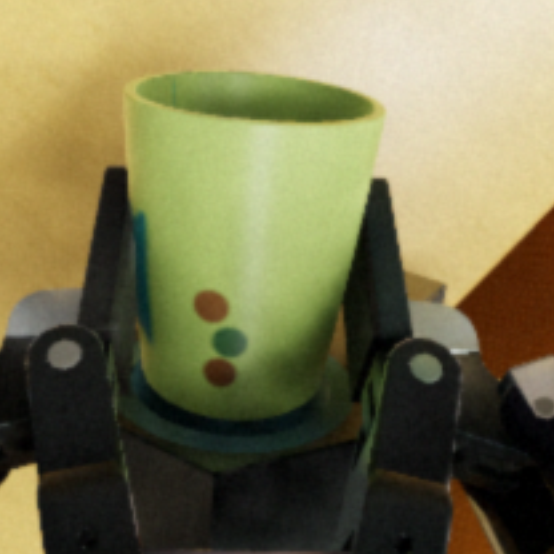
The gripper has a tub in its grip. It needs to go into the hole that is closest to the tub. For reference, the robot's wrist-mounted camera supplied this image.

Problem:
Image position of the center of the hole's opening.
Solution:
(231, 379)
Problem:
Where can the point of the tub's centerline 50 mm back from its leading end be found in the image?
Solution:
(252, 123)
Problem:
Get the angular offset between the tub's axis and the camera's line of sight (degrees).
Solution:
57 deg
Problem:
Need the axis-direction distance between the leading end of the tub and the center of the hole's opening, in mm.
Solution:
3.5 mm
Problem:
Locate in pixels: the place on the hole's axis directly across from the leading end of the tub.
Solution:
(232, 364)
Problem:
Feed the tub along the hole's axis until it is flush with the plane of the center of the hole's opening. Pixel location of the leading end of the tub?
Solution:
(231, 384)
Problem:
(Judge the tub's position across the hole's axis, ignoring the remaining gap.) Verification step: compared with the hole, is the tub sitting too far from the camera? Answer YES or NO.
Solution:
NO
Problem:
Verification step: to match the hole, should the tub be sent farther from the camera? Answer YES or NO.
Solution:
YES
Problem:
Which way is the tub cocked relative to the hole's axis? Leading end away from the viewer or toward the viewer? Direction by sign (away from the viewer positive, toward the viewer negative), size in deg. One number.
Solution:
3
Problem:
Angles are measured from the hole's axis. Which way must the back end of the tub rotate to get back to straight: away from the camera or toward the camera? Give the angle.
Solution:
Away from the camera, 3°
